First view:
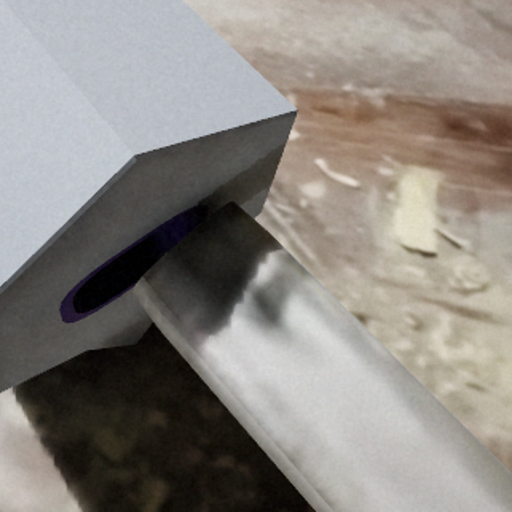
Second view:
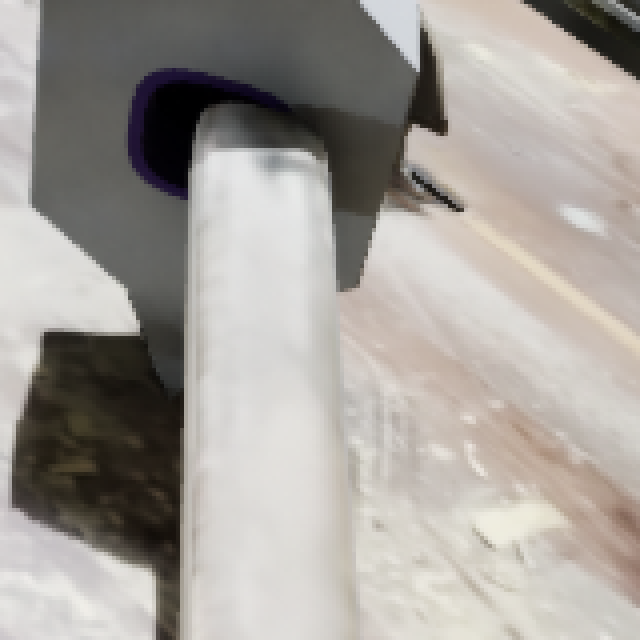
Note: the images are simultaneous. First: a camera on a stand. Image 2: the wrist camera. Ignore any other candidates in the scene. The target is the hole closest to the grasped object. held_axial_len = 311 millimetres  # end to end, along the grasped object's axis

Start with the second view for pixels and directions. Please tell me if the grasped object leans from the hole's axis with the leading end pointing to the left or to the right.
left
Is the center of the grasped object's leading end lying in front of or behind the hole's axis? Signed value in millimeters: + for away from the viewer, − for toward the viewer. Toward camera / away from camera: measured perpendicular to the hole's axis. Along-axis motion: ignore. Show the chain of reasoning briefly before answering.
The second view: leading end at (257, 149), hole at (214, 143)
The first view: leading end at (180, 245), hole at (136, 264)
Let g be the gap along the axis, d the offset away from the second view's camera, and s the offset to the right in the second view
s ≈ 8.5 mm
In the second view it looks -1.1 mm out along the axis: 0.39 g + 0.92 d - 0.04 s = -1.1
In the first view it looks 2.2 mm out along the axis: 0.96 g + 0.28 d + 0.05 s = 2.2
Solving: g = 2.4 mm, d = -1.8 mm
Final answer: -1.8
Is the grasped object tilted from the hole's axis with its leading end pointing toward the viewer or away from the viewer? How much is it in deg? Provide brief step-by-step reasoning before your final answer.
If it were straight, the grasped object would be seen about 23° from end-on
It's seen about 30° from end-on
Its rear end leans 30 - 23 = 7° away from the viewer, so its leading end points toward the viewer
Final answer: 7 deg toward
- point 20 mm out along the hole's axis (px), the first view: (204, 354)
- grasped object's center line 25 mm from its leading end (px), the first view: (281, 351)
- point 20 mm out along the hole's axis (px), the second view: (205, 193)
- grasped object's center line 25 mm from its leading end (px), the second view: (260, 230)
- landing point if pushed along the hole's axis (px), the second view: (258, 143)
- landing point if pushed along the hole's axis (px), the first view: (172, 236)
